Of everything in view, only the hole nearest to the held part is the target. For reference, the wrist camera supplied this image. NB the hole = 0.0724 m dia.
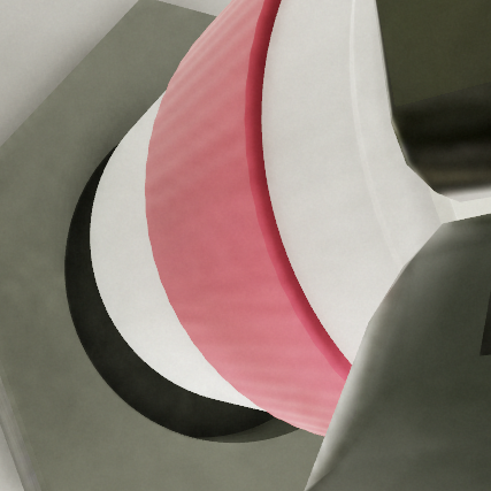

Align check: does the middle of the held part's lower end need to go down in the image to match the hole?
Yes
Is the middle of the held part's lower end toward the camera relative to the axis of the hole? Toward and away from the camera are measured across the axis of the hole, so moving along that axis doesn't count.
No
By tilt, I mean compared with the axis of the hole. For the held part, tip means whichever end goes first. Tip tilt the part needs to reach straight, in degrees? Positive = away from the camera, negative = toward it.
+3°
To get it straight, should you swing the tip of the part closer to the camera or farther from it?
farther
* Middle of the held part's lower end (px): (250, 240)
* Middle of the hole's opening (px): (239, 268)
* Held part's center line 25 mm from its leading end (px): (293, 227)
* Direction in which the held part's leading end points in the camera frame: [-0.44, 0.12, 0.89]
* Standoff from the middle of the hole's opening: 3 mm
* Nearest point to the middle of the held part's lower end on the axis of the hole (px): (243, 267)
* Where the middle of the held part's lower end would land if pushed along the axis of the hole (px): (246, 241)
